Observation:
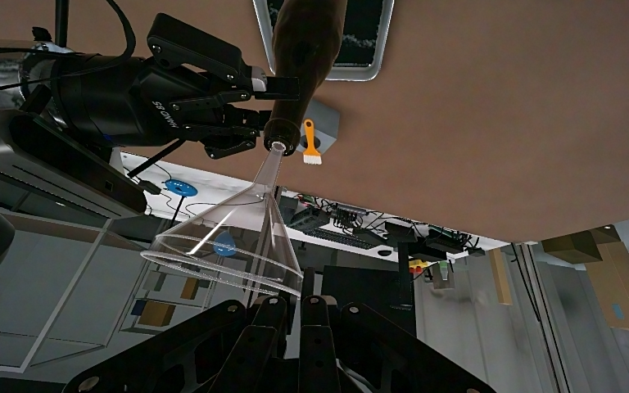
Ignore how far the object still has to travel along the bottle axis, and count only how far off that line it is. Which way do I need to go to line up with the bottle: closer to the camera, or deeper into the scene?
Deeper into the scene.
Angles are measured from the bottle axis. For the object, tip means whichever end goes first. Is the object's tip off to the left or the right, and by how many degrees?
The right, 5°
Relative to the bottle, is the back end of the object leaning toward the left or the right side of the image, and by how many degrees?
Toward the left side, 5 degrees
